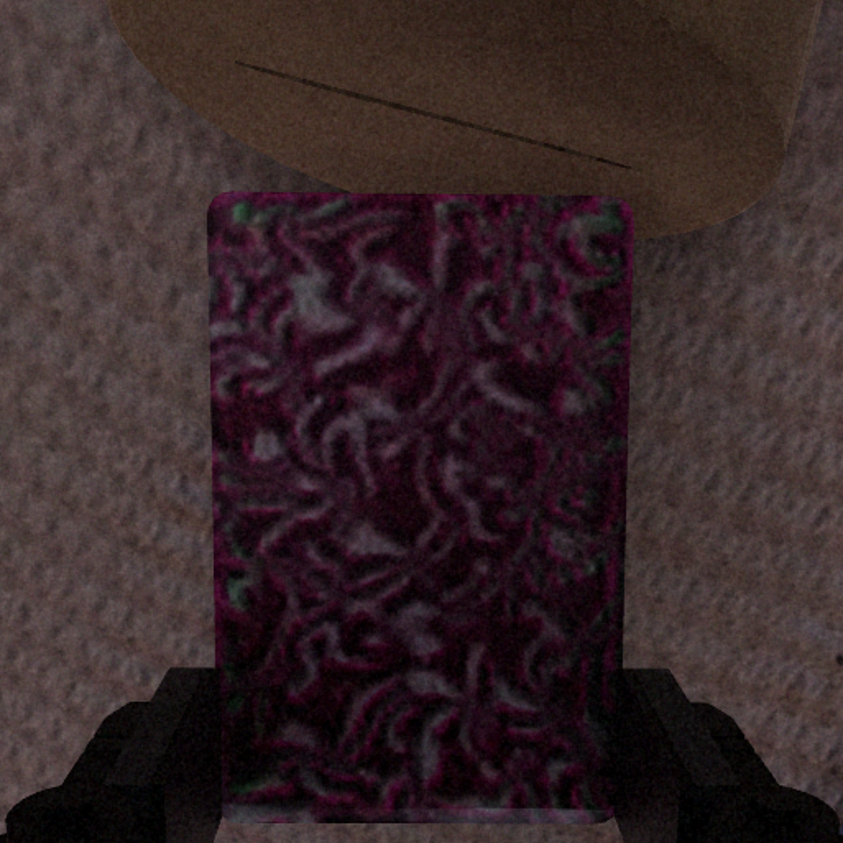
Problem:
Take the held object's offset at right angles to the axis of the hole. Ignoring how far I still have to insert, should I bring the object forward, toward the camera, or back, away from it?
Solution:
I should bring it back.
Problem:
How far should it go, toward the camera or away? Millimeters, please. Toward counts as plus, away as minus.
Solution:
-4.5 mm
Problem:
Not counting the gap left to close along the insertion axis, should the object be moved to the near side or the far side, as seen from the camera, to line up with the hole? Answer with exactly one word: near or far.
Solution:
far
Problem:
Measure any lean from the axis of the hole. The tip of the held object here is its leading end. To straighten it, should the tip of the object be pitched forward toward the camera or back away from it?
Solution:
The tip should be pitched back away from the camera.
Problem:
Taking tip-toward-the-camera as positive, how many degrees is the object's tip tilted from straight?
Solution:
7 degrees
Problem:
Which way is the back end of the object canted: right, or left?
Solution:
It's canted right.
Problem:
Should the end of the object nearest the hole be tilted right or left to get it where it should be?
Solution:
right
